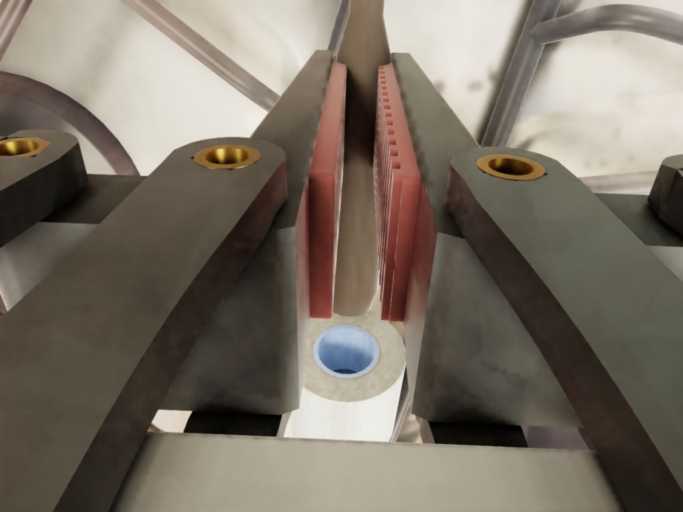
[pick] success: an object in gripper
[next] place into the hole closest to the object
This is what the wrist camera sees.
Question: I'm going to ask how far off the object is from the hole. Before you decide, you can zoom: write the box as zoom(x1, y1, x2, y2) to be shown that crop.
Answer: zoom(180, 100, 510, 430)
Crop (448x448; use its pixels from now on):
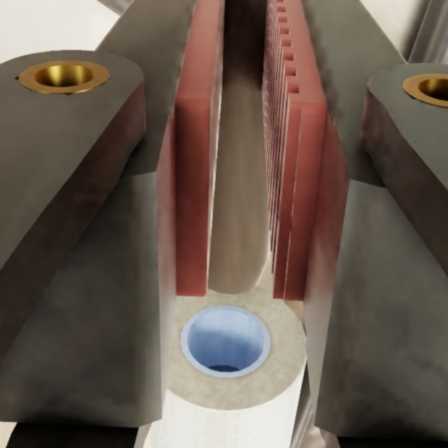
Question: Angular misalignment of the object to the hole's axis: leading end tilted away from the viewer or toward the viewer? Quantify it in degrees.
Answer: 15 degrees toward
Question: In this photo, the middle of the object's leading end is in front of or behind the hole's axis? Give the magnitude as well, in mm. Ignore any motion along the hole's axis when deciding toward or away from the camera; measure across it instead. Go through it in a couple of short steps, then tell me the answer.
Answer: Leading end at (229,282), hole at (225,339)
Gap along the axis ≈ 16.2 mm
Pushed straight in, it lands at (226,332)
Its miss has a component of 7.2 px away from the viewer
Scale that way ≈ 3.67 px/mm
Offset = 7.2 / 3.67 = 2.0 mm
Answer: 2.0 mm behind
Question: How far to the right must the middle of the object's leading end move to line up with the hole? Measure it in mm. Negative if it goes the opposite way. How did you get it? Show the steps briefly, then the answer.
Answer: Leading end at (229,282), hole at (225,339)
Gap along the axis ≈ 16.2 mm
Pushed straight in, it lands at (226,332)
Its miss has a component of 0.0 px to the left
Scale that way ≈ 4.6 px/mm
Offset = 0.0 / 4.6 = 0.0 mm
Answer: 0.0
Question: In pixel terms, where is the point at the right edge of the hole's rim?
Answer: (264,342)
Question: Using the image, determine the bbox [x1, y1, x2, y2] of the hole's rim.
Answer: [186, 309, 264, 372]
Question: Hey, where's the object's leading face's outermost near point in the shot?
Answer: (228,298)
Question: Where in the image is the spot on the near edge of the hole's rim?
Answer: (223,372)
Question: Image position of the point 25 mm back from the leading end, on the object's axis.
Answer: (236,167)
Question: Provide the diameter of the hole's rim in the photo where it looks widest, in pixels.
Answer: 78
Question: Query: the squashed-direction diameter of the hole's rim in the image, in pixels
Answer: 62
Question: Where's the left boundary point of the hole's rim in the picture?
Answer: (186,337)
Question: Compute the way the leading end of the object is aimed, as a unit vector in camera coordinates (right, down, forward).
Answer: [-0.04, 0.90, 0.44]
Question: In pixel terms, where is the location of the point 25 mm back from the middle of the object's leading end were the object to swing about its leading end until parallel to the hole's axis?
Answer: (235,186)
